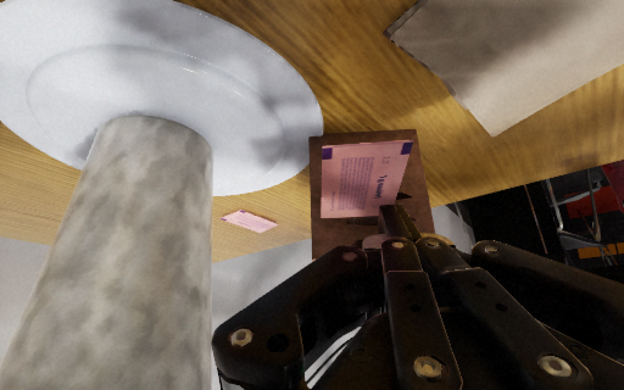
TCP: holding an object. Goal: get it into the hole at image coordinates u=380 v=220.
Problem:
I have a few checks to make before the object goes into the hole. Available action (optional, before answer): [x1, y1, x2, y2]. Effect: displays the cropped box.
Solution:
[210, 70, 430, 290]
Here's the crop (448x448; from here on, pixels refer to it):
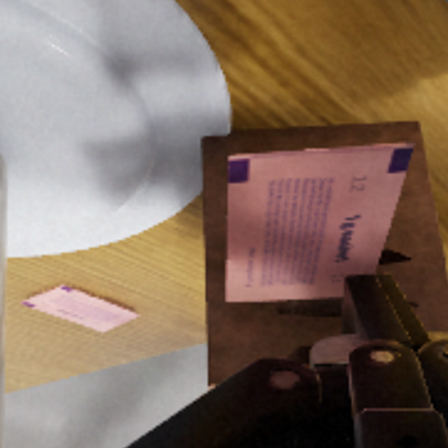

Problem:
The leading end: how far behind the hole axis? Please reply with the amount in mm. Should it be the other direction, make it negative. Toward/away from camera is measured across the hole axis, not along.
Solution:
-9.4

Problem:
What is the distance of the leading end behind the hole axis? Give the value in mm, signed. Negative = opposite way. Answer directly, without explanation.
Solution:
-9.4

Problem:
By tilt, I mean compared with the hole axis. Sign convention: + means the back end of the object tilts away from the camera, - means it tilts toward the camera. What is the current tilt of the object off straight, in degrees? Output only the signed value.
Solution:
+5

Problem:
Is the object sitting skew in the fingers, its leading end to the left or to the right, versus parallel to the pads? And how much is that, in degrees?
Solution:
1 degree left
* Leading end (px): (297, 299)
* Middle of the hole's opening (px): (348, 306)
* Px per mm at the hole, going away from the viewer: 3.4
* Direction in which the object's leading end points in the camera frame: [0.04, 0.48, 0.87]
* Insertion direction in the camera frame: [0.05, 0.41, 0.91]
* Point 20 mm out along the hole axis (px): (358, 278)
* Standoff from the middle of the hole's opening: 18.9 mm
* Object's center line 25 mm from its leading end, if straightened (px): (304, 258)
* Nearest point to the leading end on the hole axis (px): (357, 280)
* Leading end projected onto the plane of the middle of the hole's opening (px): (292, 323)
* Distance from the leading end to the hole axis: 16.2 mm
